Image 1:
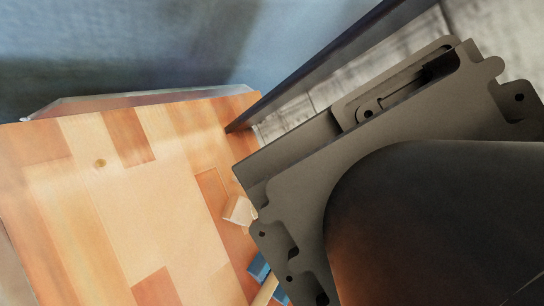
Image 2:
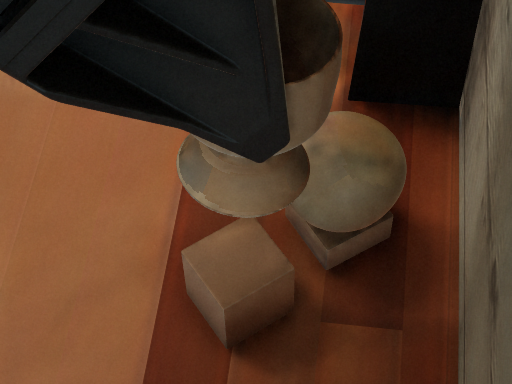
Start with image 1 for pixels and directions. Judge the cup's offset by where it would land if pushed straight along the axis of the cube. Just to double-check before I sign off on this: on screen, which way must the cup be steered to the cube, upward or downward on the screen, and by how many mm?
Downward, 5.3 mm

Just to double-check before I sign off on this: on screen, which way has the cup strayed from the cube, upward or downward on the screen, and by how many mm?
Upward, 5.3 mm

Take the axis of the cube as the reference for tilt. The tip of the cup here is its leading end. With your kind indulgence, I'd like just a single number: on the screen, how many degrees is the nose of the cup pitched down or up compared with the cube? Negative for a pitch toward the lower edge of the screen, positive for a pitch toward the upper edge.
-7.6°
